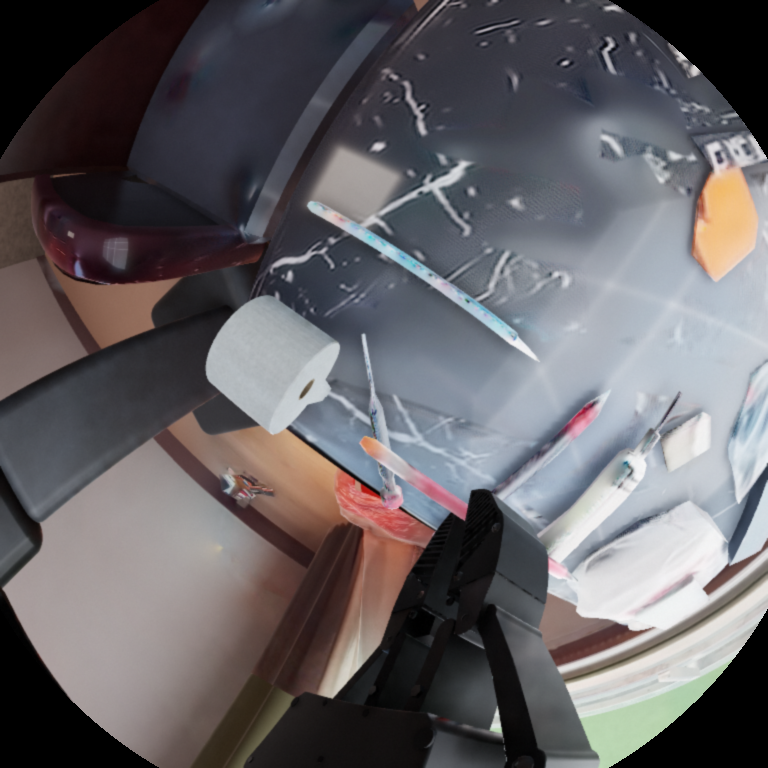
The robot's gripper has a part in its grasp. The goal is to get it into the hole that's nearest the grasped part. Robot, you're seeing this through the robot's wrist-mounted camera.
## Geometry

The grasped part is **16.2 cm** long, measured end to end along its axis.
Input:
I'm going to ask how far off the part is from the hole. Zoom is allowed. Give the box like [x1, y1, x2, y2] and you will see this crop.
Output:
[260, 370, 420, 530]
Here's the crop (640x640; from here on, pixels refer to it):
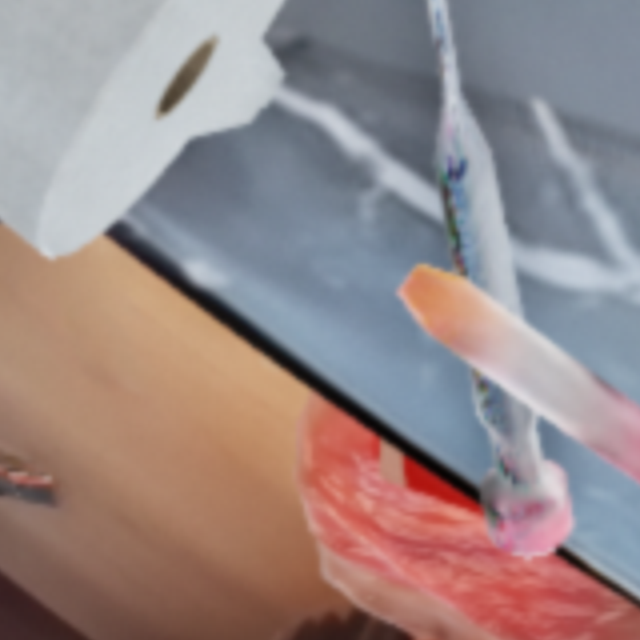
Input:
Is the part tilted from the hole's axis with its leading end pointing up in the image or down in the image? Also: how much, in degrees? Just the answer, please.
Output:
up, 1 degree
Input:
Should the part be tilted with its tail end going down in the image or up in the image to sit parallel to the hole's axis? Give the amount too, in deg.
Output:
up, 1 degree
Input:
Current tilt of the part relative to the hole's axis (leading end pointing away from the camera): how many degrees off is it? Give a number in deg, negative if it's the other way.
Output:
0
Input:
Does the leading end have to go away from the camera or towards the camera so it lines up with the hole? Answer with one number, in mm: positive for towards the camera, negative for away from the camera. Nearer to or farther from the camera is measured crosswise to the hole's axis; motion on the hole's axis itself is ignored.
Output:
-2
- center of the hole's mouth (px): (186, 78)
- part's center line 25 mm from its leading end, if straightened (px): (589, 402)
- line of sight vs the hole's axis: 78 degrees
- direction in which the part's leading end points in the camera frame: [-0.80, -0.60, 0.01]
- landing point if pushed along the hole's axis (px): (166, 100)
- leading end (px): (408, 277)
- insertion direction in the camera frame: [-0.81, -0.58, 0.02]
